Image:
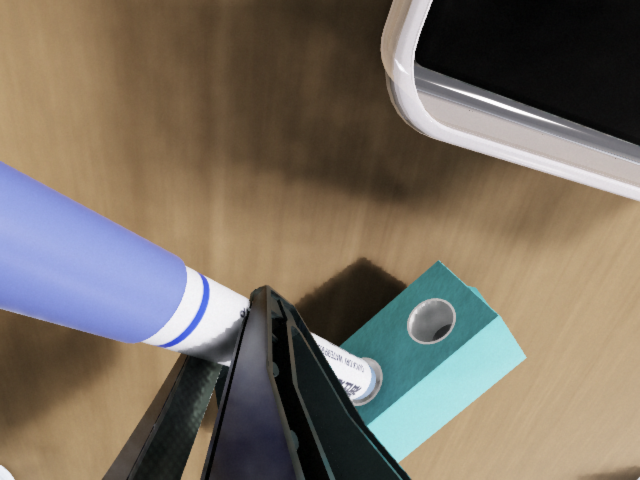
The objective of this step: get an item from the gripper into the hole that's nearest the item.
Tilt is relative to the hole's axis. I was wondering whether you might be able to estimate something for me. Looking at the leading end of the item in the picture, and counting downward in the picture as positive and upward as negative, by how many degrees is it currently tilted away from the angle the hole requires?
-4°

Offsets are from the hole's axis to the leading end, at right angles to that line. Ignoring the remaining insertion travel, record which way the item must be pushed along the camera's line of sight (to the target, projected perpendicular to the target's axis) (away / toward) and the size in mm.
Away, 2.1 mm

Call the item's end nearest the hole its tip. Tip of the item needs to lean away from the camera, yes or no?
No

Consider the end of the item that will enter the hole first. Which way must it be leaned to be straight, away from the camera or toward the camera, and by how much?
Toward the camera, 9°

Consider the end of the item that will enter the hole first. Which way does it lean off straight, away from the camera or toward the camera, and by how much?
Away from the camera, 9°
